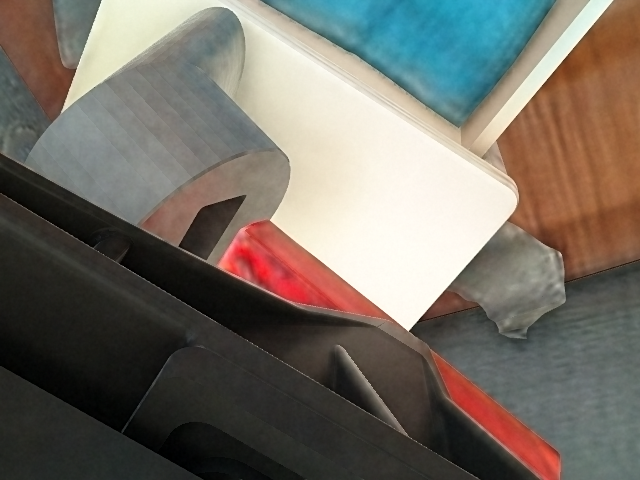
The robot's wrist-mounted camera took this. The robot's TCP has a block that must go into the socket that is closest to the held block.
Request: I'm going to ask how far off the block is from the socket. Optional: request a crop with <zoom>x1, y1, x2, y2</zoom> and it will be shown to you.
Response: <zoom>60, 100, 310, 350</zoom>
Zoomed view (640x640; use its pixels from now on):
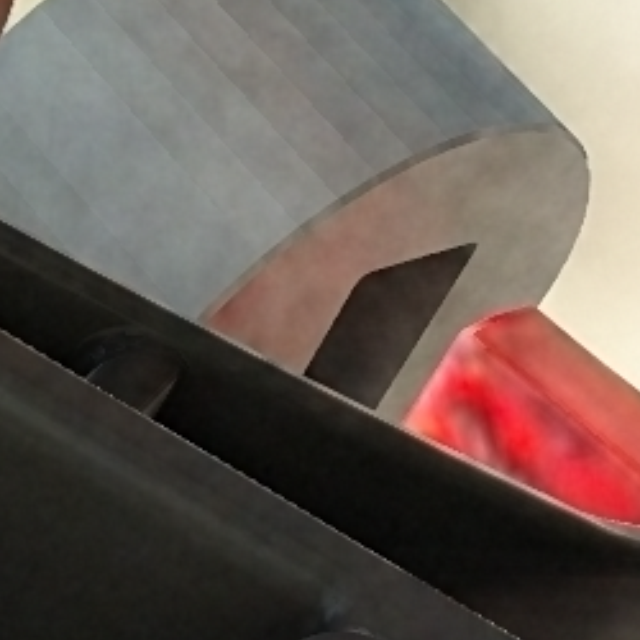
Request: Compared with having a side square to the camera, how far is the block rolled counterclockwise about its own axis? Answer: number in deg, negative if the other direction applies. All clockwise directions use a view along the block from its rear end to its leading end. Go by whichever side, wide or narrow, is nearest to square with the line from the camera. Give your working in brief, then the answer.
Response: Across its leading end, its midline runs from (352,531) to (496,309)
Square to the camera, that would run from (325,537) to (516,311)
So it's rolled about 27° counterclockwise
=> 27
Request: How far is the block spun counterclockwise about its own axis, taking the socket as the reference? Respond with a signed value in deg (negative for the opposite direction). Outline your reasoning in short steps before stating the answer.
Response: Across its leading end, its midline runs from (352,531) to (496,309)
Matched to the socket, that would run from (369,520) to (480,316)
So it's rolled about 12° clockwise
=> -12
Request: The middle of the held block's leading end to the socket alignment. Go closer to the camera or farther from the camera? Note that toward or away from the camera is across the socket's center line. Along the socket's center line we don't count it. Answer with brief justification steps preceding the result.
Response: Leading end at (422,423), socket at (361,360)
Gap along the axis ≈ 9.8 mm
Pushed straight in, it lands at (357,350)
Its miss has a component of 9.8 px closer to the camera
Scale that way ≈ 3.85 px/mm
Offset = 9.8 / 3.85 = 2.5 mm
=> Farther
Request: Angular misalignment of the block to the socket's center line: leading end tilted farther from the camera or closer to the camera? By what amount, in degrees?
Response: 4° closer
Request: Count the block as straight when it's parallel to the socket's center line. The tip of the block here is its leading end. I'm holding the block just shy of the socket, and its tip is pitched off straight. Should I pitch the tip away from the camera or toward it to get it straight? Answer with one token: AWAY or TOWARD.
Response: AWAY
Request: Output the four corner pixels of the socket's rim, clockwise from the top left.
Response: (360,274), (482,239), (361,432), (241,479)
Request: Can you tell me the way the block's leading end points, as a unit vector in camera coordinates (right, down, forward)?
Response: [-0.77, -0.61, 0.17]
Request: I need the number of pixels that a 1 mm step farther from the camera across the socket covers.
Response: 3.8
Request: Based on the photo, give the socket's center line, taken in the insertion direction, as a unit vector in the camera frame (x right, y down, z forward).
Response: [-0.67, -0.70, 0.25]
